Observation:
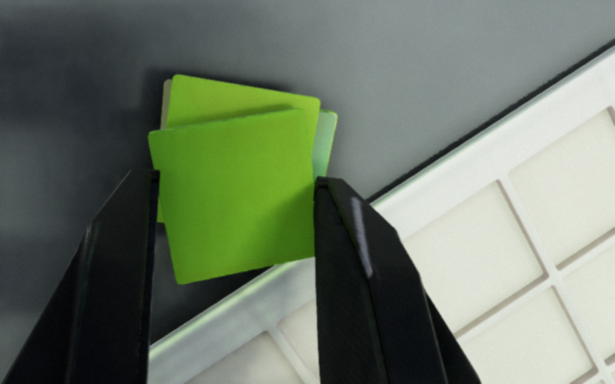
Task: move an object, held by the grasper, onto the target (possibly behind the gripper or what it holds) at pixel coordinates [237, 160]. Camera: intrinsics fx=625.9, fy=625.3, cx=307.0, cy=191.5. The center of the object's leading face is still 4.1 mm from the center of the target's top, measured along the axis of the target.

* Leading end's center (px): (238, 193)
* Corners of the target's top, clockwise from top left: (172, 73), (322, 98), (297, 239), (153, 222)
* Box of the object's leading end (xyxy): [147, 106, 321, 280]
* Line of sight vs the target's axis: 10°
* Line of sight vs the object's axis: 12°
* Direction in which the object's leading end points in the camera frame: [-0.22, -0.16, 0.96]
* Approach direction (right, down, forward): [-0.18, -0.21, 0.96]
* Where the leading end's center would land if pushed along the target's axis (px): (236, 188)
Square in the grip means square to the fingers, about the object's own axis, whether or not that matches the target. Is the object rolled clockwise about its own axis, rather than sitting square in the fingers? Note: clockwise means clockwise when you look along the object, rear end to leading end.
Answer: No
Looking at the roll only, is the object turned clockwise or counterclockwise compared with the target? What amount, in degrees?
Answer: 18° counterclockwise
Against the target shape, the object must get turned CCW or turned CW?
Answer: CW
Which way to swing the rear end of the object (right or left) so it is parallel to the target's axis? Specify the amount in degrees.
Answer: 2° left
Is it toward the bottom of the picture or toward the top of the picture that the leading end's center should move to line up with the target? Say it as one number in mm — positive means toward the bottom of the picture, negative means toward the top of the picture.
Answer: -5.3
